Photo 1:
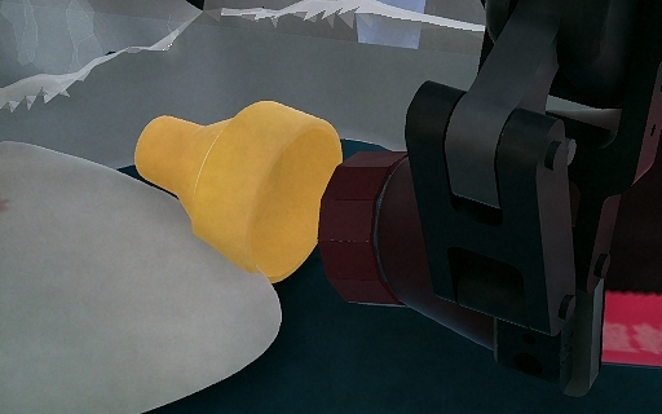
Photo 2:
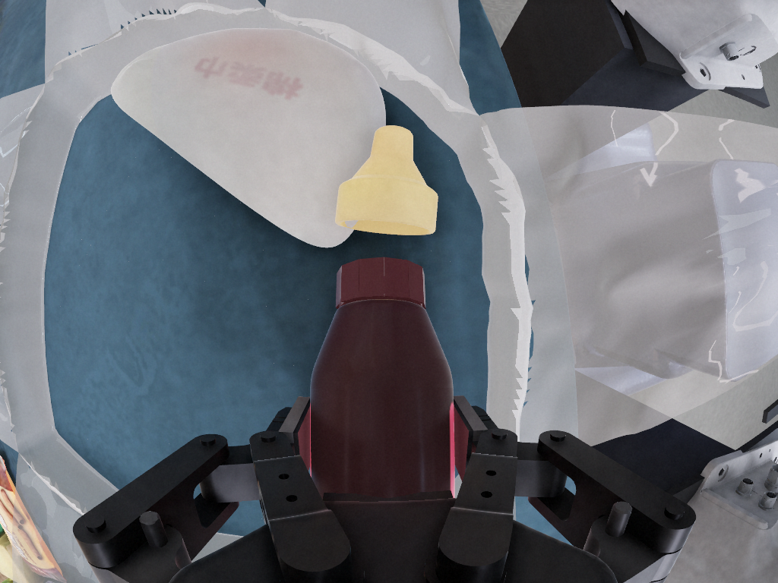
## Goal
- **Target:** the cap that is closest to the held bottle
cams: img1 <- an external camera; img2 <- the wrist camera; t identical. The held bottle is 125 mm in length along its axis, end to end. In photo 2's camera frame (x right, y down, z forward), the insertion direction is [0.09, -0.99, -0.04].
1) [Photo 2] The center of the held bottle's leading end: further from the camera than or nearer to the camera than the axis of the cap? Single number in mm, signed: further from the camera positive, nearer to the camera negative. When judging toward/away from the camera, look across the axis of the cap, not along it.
-0.6
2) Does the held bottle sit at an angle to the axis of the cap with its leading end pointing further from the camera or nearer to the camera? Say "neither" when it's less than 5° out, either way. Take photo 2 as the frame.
Further
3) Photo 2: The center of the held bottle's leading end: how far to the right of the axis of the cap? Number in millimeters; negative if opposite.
0.1
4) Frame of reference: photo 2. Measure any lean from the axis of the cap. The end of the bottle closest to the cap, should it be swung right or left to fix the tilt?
It should be swung right.
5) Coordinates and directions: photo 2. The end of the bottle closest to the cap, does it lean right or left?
It leans left.
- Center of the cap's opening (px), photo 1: (296, 203)
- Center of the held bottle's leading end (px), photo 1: (363, 228)
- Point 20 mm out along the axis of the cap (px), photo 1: (364, 230)
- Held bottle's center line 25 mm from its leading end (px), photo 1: (450, 231)
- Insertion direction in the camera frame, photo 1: [-0.84, -0.33, 0.44]
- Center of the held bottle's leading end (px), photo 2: (380, 273)
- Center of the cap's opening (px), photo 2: (384, 228)
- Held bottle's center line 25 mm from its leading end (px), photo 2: (381, 331)
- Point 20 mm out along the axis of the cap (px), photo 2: (380, 274)
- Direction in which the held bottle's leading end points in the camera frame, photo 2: [-0.01, -0.96, 0.29]
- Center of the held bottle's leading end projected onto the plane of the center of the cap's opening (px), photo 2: (385, 227)
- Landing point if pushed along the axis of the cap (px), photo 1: (296, 201)
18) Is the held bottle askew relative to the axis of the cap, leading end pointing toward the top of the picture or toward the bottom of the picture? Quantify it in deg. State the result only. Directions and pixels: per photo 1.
Down, 16°
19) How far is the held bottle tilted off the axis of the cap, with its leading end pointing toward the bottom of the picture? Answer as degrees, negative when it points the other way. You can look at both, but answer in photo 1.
16
